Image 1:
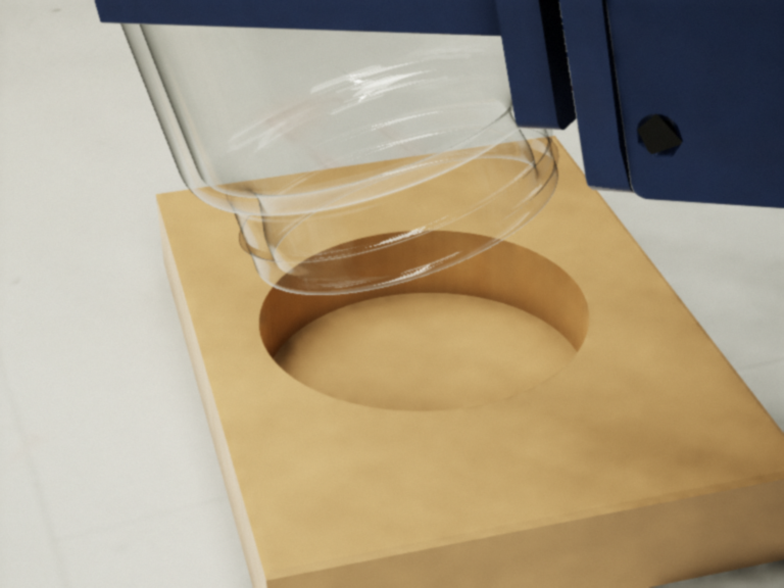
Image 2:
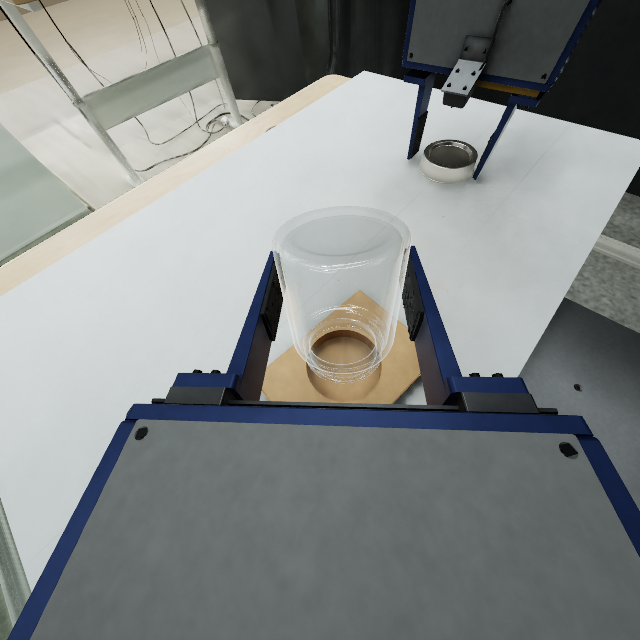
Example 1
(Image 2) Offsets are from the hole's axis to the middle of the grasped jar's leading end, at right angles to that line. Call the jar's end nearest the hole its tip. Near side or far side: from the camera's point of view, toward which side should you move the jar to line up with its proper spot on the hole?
Near side
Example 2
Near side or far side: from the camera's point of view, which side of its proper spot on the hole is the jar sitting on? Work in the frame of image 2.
Far side
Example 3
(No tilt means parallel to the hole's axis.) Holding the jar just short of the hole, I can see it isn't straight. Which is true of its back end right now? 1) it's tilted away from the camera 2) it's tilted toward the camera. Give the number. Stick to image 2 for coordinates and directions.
1
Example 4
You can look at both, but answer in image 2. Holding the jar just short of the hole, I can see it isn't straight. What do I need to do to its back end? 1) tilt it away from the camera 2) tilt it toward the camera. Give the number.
2
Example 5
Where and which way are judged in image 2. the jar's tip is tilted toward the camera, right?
yes
